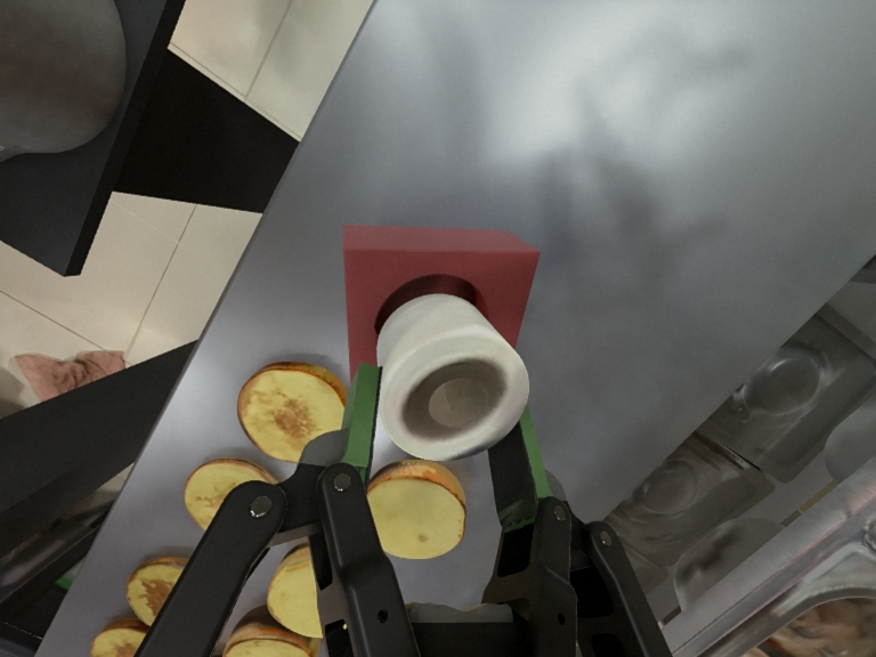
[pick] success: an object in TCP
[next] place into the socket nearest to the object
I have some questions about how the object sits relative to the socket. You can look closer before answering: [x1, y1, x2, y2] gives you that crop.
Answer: [300, 210, 590, 500]
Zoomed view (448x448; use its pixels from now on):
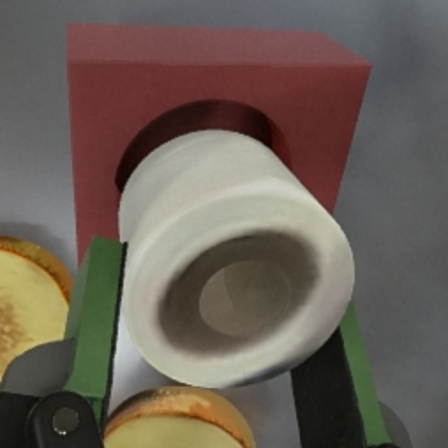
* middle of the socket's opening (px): x=206, y=184
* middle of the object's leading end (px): x=208, y=214
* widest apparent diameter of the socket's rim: 182 px
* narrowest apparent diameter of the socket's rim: 150 px
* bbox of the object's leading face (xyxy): [119, 129, 292, 287]
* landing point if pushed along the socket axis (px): x=202, y=199
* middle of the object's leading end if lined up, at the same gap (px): x=212, y=198
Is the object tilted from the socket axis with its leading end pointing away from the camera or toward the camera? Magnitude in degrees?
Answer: away, 9 degrees
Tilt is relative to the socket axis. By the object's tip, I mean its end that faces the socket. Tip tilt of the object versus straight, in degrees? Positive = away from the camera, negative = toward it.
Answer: +9°
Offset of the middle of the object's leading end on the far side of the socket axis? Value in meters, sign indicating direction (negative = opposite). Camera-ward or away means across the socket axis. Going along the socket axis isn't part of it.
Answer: 0.005
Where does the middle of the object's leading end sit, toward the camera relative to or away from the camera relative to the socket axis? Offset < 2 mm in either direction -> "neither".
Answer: away
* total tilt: 9 degrees
